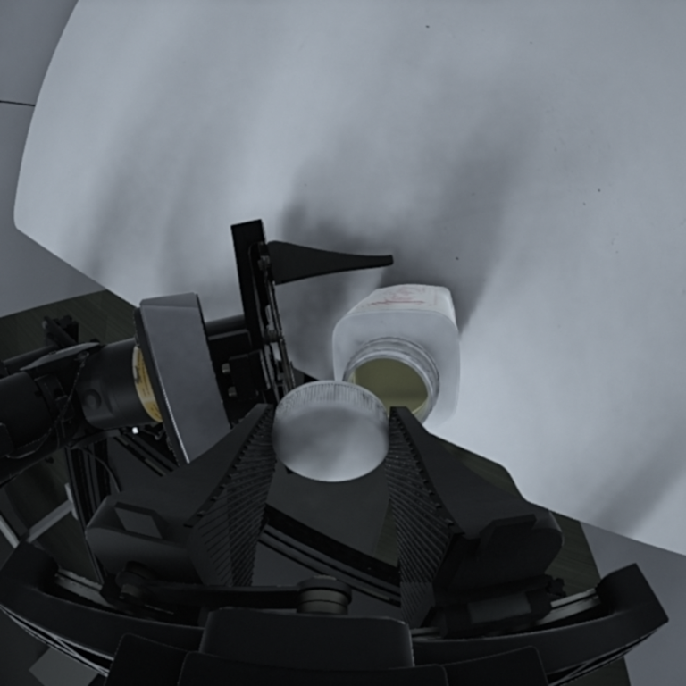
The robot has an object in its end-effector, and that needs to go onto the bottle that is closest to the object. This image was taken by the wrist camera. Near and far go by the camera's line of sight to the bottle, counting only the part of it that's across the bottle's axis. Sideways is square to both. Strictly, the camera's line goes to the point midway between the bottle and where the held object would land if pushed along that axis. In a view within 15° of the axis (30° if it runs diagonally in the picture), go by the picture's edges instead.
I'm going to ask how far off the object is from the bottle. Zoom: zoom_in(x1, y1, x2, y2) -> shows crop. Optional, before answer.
zoom_in(260, 250, 530, 520)
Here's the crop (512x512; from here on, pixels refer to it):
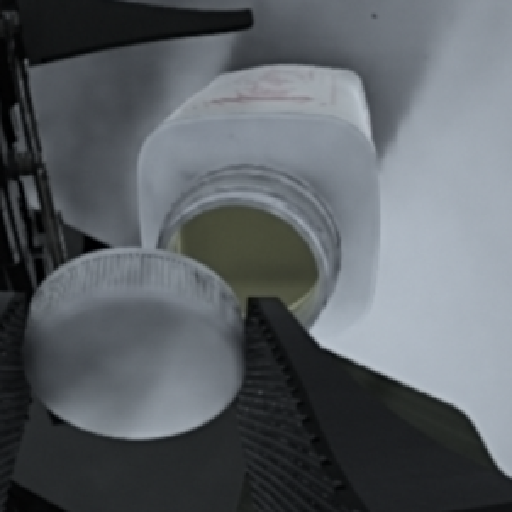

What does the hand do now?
Swing the object's tail end 20 degrees left and 8 degrees towards the camera, pivoting on its leading end. Shift the object 13.4 mm right and 10.2 mm towards the camera. Then slide it straight on.

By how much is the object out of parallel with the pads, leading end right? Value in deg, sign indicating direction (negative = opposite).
0
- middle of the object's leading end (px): [135, 331]
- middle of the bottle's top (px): [238, 283]
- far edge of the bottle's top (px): [202, 349]
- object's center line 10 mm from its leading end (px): [134, 371]
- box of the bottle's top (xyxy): [153, 198, 327, 358]
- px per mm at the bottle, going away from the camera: 4.5
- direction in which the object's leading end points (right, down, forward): [0.00, -0.52, 0.85]

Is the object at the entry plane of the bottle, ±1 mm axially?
no
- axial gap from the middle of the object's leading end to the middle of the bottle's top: 16.3 mm
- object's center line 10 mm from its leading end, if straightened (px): [118, 358]
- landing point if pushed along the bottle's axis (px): [159, 293]
